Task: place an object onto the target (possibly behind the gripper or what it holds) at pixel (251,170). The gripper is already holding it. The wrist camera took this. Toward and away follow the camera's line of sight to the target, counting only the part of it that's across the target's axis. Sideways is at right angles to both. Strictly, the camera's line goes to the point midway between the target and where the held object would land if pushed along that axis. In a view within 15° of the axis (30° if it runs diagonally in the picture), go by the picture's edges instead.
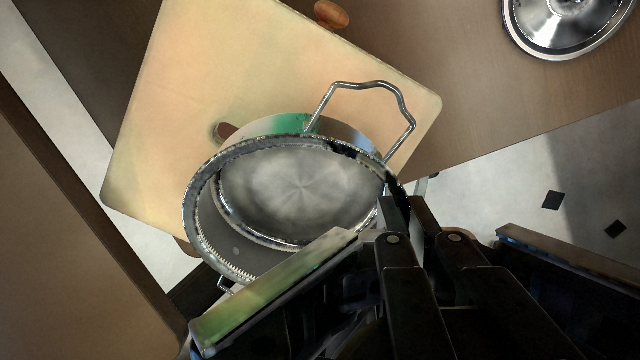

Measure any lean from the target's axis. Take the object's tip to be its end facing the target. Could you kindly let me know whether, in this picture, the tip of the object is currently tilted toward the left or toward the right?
The tip is tilted toward the left.
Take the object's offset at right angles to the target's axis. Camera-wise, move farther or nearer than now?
Farther
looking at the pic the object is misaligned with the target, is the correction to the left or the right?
to the left
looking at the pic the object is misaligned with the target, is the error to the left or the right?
to the right
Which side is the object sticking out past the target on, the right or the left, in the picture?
right
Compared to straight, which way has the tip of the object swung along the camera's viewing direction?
Toward the camera
